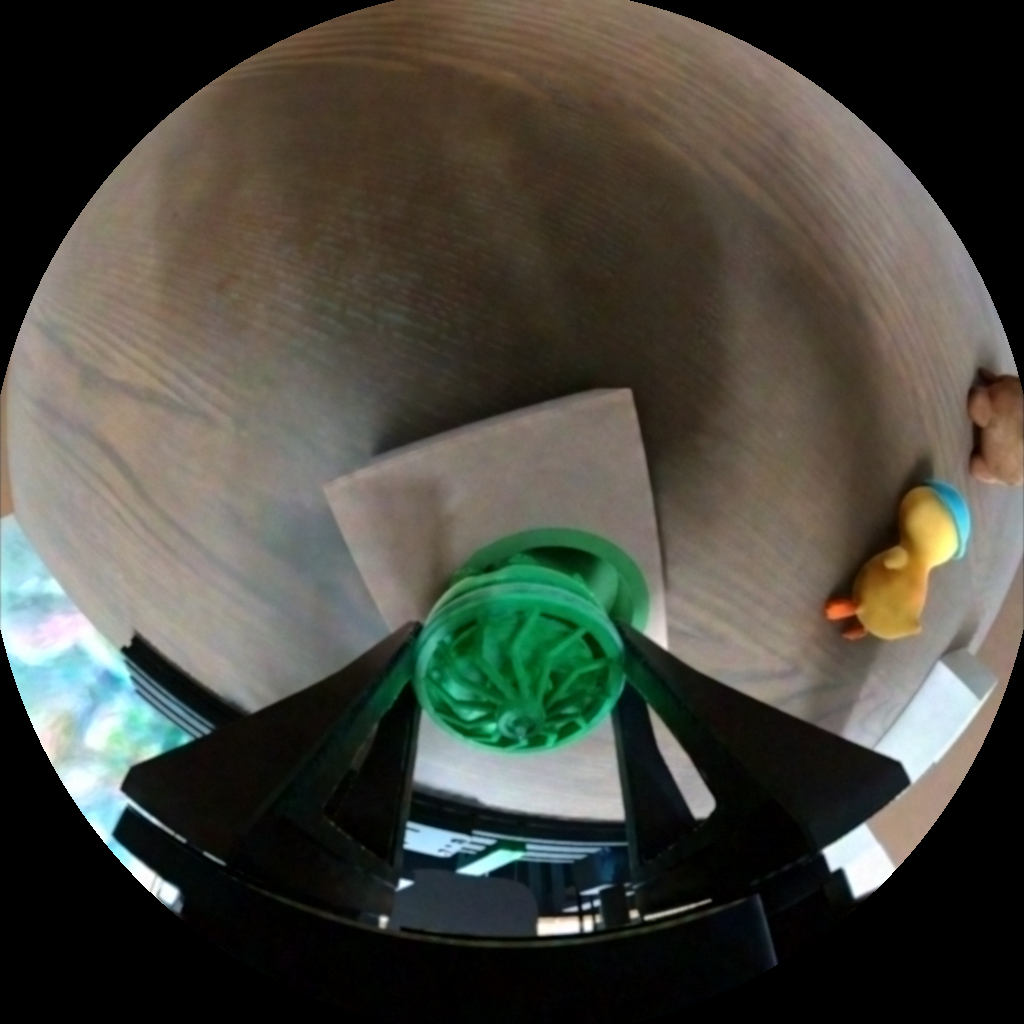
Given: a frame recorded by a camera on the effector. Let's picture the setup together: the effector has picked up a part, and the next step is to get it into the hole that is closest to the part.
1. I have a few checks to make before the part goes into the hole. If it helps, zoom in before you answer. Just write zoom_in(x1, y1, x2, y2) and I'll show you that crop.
zoom_in(300, 330, 770, 800)
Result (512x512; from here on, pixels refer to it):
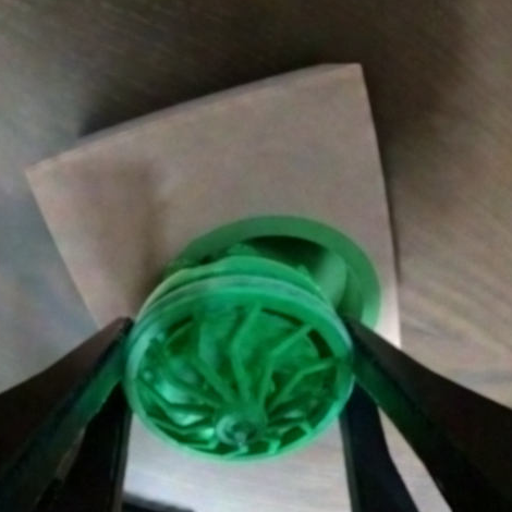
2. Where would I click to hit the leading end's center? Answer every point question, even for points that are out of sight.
[236, 332]
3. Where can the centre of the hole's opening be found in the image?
[269, 321]
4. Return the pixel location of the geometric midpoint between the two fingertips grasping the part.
[237, 337]
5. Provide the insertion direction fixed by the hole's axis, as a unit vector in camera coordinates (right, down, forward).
[-0.01, -0.33, 0.94]
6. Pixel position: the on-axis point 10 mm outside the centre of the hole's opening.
[273, 345]
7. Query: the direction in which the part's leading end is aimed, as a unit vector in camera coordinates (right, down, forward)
[-0.01, -0.23, 0.97]
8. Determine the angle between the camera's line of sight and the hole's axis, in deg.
37.6 degrees
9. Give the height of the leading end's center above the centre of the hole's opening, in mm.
4 mm
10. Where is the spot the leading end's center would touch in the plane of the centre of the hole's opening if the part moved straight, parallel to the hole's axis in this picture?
[235, 323]
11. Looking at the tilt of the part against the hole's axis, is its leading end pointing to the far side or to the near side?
Far side
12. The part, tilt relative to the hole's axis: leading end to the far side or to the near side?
Far side
